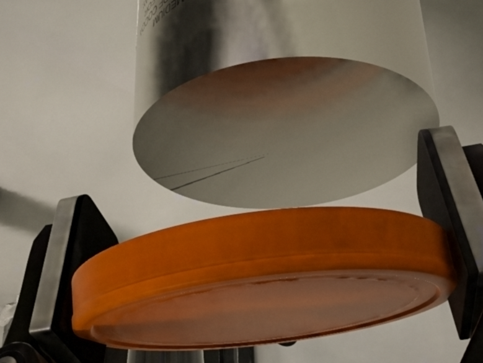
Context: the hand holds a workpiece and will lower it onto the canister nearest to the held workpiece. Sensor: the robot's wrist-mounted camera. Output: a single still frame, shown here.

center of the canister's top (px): (281, 150)
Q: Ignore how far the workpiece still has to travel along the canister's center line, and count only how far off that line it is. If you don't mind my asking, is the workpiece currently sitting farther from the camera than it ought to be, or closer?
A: closer
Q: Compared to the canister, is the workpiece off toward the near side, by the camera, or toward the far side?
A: Toward the near side, 9.2 mm.
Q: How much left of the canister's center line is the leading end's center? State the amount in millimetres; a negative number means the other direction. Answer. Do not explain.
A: 7.0
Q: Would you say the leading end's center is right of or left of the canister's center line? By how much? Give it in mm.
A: left, 7.0 mm
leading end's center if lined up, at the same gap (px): (289, 284)
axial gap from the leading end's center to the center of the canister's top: 33.9 mm
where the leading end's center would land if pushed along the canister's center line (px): (250, 133)
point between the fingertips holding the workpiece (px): (247, 165)
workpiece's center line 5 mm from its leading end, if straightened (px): (257, 297)
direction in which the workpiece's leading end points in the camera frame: [-0.09, -0.94, 0.32]
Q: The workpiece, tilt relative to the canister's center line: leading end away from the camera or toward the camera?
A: toward
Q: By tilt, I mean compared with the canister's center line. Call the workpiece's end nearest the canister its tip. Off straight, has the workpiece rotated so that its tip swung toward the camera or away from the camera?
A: Toward the camera
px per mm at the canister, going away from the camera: 2.0
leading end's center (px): (256, 274)
